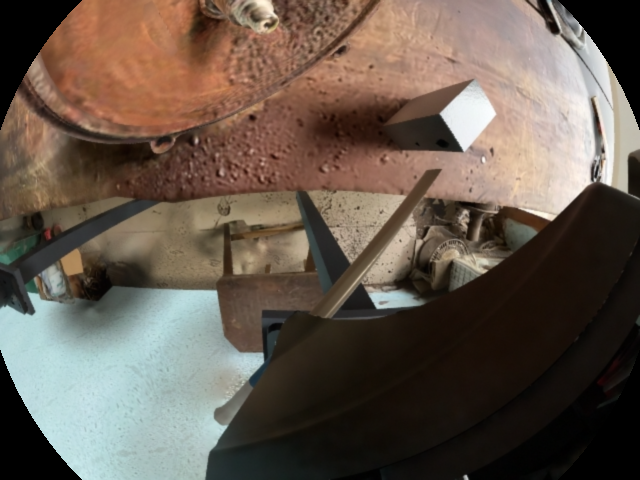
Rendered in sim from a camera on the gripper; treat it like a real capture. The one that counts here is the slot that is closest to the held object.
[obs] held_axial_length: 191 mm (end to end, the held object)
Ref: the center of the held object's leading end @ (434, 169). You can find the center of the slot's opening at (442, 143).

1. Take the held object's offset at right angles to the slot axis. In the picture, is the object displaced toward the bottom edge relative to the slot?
Yes
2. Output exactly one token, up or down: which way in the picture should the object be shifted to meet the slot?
up
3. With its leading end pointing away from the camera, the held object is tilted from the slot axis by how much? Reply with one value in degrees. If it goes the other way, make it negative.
11.2
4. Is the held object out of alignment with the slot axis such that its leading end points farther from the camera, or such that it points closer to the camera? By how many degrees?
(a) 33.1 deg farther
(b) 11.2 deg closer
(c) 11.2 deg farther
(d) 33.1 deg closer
c
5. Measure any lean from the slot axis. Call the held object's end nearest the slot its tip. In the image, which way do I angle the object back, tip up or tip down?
Tip down
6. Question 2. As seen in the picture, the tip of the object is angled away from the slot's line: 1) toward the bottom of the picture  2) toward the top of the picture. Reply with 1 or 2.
2
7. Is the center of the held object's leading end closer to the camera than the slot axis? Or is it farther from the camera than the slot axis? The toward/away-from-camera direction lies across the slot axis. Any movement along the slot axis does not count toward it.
Closer
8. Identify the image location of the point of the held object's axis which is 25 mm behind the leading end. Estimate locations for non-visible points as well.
(410, 202)
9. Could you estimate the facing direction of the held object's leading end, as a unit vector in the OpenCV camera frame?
[0.64, -0.77, 0.06]
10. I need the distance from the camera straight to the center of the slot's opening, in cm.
14.6 cm
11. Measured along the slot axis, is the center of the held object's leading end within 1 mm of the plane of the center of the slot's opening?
No
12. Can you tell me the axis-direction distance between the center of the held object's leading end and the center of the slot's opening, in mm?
18.4
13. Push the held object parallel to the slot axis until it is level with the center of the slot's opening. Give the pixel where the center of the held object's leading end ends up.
(452, 149)
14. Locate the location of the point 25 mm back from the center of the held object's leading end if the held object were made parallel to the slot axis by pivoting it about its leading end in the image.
(404, 200)
